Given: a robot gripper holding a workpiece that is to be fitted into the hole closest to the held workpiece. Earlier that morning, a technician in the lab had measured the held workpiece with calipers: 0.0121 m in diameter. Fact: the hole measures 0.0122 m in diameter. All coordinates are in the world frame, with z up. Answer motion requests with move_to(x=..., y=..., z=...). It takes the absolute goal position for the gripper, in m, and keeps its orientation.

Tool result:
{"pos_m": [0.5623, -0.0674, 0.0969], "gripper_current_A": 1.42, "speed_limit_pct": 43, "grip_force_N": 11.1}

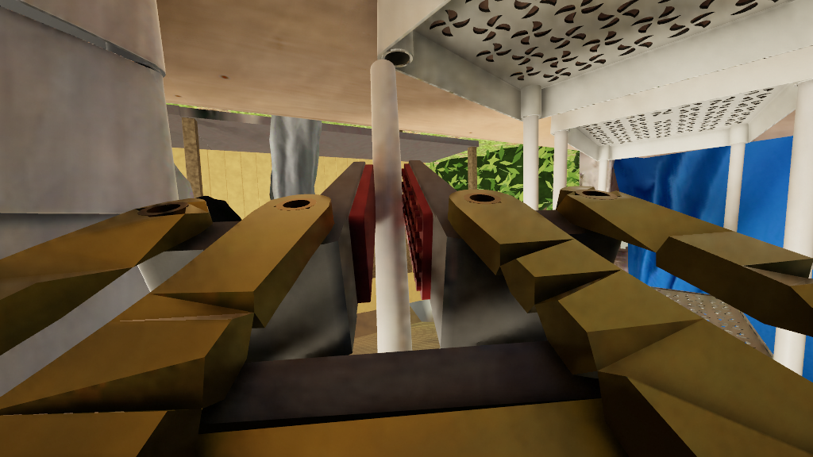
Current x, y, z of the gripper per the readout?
[0.5623, -0.0674, 0.0969]

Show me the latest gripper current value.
1.42 A
